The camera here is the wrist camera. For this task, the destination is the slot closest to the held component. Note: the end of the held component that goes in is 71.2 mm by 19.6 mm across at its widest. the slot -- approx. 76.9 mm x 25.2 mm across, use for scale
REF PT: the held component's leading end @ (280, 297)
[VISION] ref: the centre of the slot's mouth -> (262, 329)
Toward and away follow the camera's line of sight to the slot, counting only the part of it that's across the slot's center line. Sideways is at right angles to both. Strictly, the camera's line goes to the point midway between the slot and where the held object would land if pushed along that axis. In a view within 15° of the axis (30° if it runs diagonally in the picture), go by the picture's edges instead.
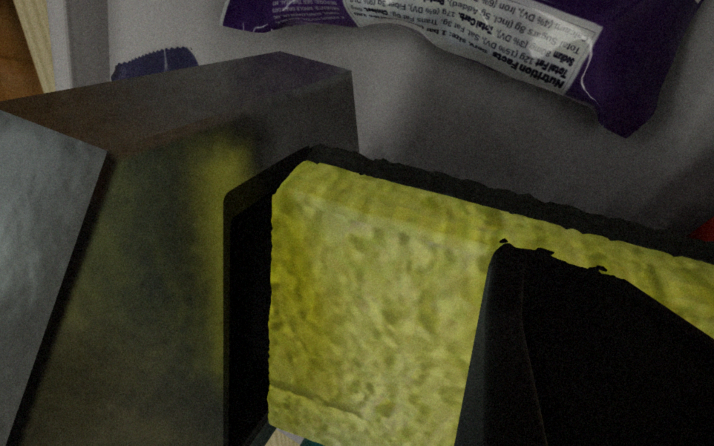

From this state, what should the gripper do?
Tilt the held component's back end 6° down in the image and 5° closer to the camera, pivoting on its leading end. Turn it 4° clockwise, as seen from its back end. Move the held component 8.1 mm down in the image and 10.1 mm farther from the camera. Then push it straight in.

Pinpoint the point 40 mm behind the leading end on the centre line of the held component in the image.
(456, 352)

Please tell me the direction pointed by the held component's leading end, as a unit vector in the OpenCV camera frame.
[-0.95, -0.26, 0.15]

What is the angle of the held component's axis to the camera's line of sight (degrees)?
74°

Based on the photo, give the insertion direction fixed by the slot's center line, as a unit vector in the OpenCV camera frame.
[-0.91, -0.32, 0.26]

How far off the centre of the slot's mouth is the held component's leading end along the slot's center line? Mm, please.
4.5 mm

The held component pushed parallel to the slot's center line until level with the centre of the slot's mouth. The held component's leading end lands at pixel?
(264, 290)

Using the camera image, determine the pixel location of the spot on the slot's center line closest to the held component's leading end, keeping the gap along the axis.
(278, 337)
